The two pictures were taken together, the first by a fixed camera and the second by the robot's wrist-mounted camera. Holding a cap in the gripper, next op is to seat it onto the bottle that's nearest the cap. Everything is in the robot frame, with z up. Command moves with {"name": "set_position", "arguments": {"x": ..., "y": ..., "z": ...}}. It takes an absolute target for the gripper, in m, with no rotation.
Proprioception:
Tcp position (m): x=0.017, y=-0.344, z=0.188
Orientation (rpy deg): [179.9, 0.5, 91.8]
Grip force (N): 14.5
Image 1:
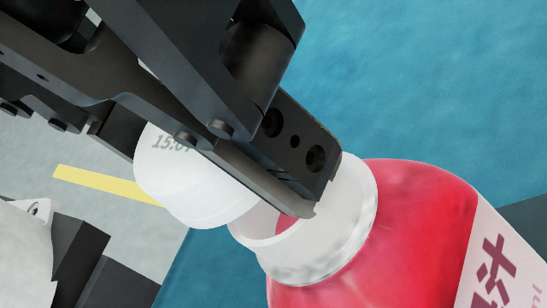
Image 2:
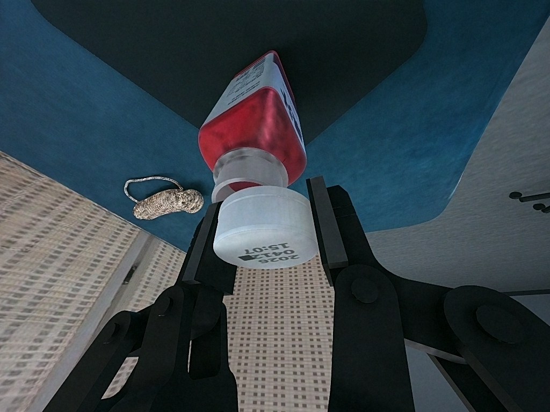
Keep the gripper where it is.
{"name": "set_position", "arguments": {"x": 0.017, "y": -0.344, "z": 0.188}}
